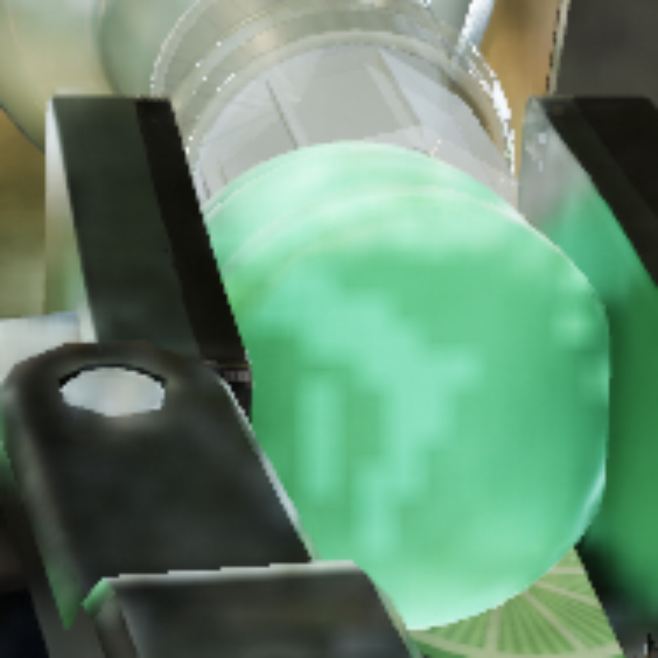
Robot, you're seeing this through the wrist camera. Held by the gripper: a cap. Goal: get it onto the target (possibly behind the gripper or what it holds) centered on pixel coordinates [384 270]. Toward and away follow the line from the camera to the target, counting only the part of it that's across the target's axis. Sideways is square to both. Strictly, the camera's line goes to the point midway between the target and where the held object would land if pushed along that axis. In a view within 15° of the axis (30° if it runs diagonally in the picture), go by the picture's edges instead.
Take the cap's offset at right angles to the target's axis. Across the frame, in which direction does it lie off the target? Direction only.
left

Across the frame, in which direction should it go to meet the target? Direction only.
right

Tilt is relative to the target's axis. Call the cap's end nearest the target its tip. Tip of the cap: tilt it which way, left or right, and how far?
5° to the right

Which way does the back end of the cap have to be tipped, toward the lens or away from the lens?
Away from the lens

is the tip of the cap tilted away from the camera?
yes

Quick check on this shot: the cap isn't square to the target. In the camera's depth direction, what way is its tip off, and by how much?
Away from the camera, 10°
